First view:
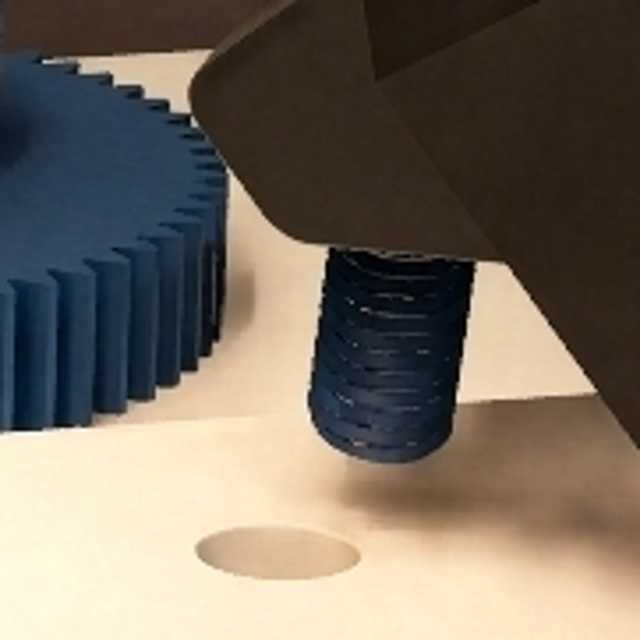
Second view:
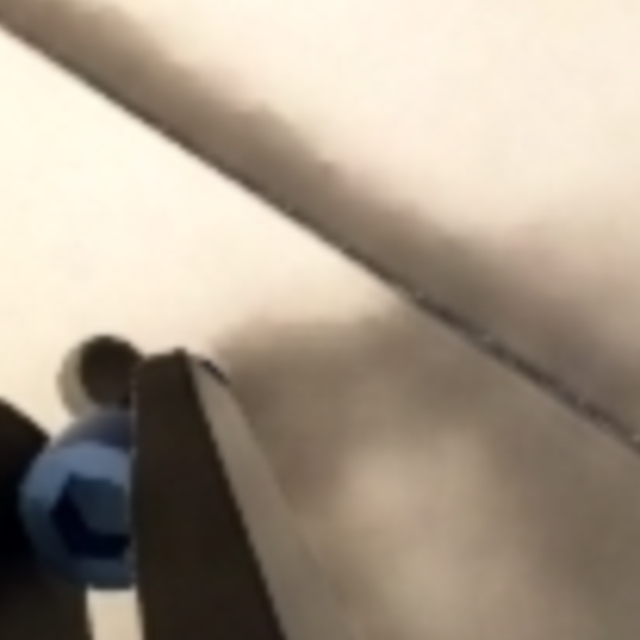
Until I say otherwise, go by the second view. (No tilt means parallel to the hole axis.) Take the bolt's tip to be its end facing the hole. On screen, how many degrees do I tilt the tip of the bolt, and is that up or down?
14°, down

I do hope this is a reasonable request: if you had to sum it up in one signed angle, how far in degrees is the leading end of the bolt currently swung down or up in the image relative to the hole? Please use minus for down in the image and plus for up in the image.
+14°

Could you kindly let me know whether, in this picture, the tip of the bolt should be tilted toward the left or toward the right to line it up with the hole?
The tip should be tilted toward the left.

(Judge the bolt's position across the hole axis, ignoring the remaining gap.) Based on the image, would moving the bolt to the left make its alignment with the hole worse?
No

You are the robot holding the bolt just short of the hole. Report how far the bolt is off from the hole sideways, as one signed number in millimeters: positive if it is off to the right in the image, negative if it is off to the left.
+8.2 mm

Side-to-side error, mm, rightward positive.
8.2 mm
